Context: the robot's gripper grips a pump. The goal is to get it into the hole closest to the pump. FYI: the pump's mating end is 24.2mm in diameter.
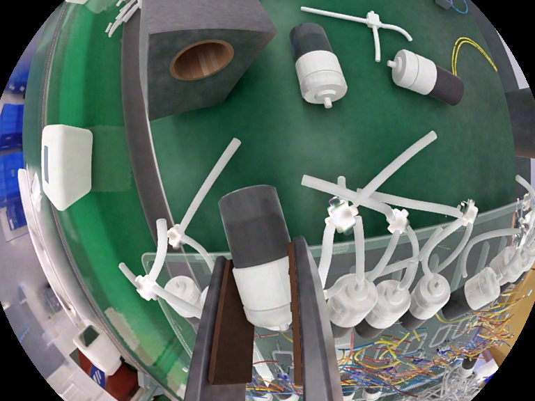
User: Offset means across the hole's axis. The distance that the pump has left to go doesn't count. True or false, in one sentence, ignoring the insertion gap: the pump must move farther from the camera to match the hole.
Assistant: False, it must not move farther from the camera.
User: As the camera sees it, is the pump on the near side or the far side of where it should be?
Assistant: the far side
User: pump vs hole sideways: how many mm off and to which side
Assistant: 1 mm, left
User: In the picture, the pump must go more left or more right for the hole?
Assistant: More right
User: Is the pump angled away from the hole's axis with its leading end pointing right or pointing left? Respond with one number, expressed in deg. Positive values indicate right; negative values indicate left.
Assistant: 6
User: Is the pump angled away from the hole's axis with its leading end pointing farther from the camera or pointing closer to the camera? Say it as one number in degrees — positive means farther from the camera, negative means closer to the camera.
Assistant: 18
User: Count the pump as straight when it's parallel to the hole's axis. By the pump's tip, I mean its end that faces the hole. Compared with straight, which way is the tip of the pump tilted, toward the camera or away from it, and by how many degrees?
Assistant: Away from the camera, 18°
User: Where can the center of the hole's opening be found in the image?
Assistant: (202, 61)
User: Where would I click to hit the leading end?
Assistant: (245, 191)
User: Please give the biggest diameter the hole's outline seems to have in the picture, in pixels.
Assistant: 59
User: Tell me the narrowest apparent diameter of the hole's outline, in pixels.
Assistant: 31
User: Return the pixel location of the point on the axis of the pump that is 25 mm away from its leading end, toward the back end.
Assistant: (261, 250)
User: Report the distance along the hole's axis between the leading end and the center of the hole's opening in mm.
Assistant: 63 mm
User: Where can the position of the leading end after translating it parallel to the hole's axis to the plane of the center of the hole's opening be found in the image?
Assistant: (201, 64)
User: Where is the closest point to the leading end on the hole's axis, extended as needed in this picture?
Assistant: (247, 190)
